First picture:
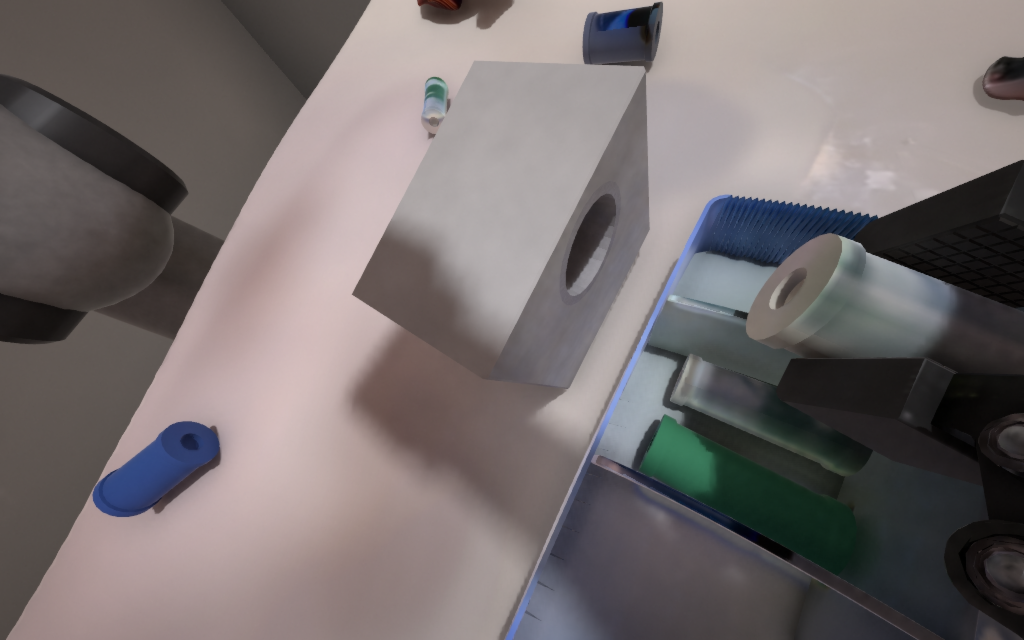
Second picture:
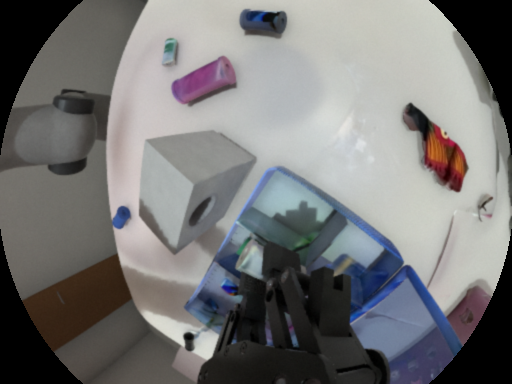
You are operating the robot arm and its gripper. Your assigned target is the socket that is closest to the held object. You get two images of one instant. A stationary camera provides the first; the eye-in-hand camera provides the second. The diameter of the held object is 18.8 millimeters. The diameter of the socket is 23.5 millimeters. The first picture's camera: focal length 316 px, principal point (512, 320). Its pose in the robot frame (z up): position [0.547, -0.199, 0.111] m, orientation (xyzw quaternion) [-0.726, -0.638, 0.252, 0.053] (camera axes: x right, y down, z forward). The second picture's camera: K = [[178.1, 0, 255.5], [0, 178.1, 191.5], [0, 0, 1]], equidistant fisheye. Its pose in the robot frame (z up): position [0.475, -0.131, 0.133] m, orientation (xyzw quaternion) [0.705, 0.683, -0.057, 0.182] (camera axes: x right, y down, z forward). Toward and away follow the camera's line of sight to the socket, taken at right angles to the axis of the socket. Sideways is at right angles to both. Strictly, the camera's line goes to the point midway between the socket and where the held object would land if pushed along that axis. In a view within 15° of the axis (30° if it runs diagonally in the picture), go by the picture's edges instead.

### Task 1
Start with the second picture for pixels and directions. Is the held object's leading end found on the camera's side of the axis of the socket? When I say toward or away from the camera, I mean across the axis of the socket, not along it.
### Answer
Yes
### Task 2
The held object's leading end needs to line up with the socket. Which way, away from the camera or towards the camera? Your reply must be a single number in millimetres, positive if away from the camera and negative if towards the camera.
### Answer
5
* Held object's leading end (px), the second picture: (243, 254)
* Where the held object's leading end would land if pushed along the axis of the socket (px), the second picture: (196, 214)
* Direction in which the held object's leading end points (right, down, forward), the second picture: [-0.85, -0.52, -0.06]
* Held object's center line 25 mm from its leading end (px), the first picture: (968, 365)
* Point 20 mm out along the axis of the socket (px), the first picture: (682, 277)
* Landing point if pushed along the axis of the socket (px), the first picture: (590, 230)
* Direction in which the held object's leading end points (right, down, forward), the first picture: [-0.85, -0.47, 0.23]
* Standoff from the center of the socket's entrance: 35 mm
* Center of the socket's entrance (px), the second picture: (202, 211)
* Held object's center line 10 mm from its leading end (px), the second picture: (259, 262)
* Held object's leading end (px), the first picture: (787, 288)
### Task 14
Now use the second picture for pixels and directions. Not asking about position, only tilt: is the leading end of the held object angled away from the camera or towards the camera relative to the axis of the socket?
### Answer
Towards
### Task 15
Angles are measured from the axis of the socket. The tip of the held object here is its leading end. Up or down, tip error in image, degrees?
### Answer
Down 9°
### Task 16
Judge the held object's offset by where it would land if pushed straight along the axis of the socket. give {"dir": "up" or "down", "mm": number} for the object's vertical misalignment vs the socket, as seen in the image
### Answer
{"dir": "down", "mm": 3}
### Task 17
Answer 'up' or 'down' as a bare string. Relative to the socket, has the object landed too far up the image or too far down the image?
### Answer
down
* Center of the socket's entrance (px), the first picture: (592, 247)
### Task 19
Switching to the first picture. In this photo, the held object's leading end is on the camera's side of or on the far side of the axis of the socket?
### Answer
Camera's side
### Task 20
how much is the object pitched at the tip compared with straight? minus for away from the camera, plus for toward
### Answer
+13°
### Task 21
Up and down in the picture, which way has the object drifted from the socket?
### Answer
Up
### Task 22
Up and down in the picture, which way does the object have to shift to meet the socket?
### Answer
Down
